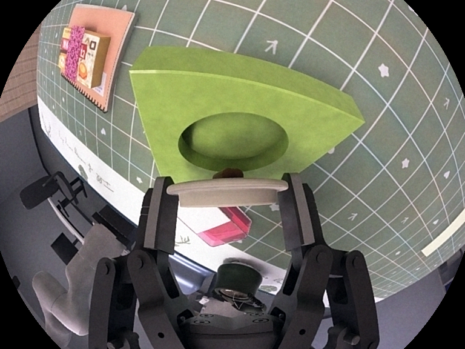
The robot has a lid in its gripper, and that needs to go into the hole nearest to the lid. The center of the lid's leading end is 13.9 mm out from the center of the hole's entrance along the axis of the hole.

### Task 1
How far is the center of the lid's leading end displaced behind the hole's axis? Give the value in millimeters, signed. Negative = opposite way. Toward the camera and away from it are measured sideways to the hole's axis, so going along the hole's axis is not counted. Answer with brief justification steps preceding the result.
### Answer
Leading end at (226, 170), hole at (233, 150)
Gap along the axis ≈ 13.9 mm
Pushed straight in, it lands at (226, 147)
Its miss has a component of 2.7 px toward the viewer
Scale that way ≈ 0.92 px/mm
Offset = 2.7 / 0.92 = 2.9 mm
=> -2.9
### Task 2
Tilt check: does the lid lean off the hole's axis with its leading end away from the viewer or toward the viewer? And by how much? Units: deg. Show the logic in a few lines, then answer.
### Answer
If it were straight, the lid would be seen about 66° from end-on
It's seen about 78° from end-on
Its tail end leans 78 - 66 = 12° away from the viewer, so its leading end points toward the viewer
=> toward, 12 degrees
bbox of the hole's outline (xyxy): [177, 112, 288, 172]
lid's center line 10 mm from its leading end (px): (227, 190)
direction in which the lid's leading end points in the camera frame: [-0.04, -0.98, 0.18]
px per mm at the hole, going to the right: 1.8
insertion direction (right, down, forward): [-0.03, -0.92, 0.38]
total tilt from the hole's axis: 12 degrees
